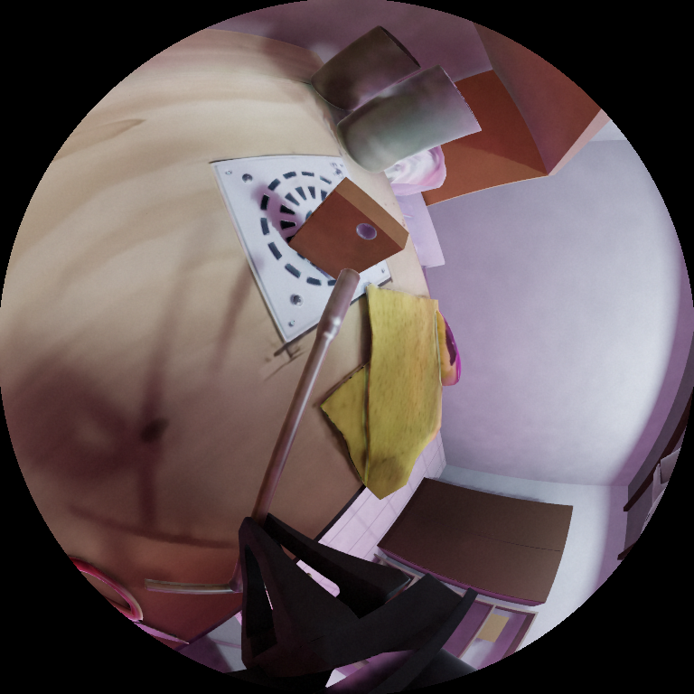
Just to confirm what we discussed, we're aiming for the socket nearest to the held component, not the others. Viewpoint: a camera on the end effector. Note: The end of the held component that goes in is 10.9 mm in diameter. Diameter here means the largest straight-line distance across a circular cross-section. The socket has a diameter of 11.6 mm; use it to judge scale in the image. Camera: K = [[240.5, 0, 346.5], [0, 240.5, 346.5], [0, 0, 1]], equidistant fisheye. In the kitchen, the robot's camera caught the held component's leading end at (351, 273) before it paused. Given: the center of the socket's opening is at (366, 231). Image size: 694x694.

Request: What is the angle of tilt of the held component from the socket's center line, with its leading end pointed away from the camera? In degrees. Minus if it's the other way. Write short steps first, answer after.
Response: If it were straight, the held component would be seen about 53° from end-on
It's seen about 62° from end-on
Its rear end leans 62 - 53 = 9° further from the camera, so its leading end points nearer to the camera
Answer: -9
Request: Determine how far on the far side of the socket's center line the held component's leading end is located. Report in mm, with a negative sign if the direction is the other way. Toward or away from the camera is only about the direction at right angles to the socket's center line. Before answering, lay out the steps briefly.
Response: Leading end at (351, 273), socket at (366, 231)
Gap along the axis ≈ 34.6 mm
Pushed straight in, it lands at (369, 233)
Its miss has a component of 0.4 px further from the camera
Scale that way ≈ 1.16 px/mm
Offset = 0.4 / 1.16 = 0.3 mm
Answer: 0.3
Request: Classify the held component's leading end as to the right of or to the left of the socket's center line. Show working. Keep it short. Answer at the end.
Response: Leading end at (351, 273), socket at (366, 231)
Gap along the axis ≈ 34.6 mm
Pushed straight in, it lands at (369, 233)
Its miss has a component of 3.9 px to the right
Scale that way ≈ 1.63 px/mm
Offset = 3.9 / 1.63 = 2.4 mm
Answer: Right
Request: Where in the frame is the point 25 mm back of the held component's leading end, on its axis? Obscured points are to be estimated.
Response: (333, 314)
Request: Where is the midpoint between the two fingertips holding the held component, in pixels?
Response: (253, 521)
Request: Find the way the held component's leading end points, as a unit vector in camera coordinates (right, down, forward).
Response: [0.35, -0.92, 0.19]
